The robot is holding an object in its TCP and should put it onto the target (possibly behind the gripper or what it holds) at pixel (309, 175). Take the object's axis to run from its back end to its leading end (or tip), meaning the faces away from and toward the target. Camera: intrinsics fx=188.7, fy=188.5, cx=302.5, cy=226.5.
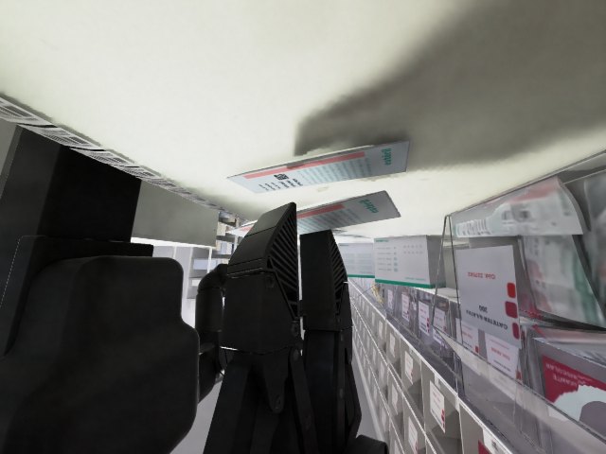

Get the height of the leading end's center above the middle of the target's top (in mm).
28.4 mm

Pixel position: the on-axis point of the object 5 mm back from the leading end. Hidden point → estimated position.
(299, 221)

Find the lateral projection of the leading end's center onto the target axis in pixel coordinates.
(308, 213)

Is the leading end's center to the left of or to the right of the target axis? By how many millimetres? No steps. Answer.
left, 6.1 mm

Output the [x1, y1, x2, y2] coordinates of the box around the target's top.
[224, 138, 412, 193]

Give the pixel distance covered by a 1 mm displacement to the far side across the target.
0.6

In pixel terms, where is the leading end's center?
(299, 215)

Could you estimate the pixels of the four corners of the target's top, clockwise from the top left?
(224, 177), (412, 138), (406, 172), (256, 193)

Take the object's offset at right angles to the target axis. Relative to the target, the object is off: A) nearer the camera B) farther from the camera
B

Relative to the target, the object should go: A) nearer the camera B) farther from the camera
A

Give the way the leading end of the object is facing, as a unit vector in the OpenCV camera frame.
[0.03, -0.95, 0.32]

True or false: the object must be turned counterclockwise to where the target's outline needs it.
False

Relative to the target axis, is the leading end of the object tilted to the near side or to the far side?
far side

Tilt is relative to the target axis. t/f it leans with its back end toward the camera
true

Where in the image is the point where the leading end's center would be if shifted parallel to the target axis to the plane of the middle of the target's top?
(300, 177)
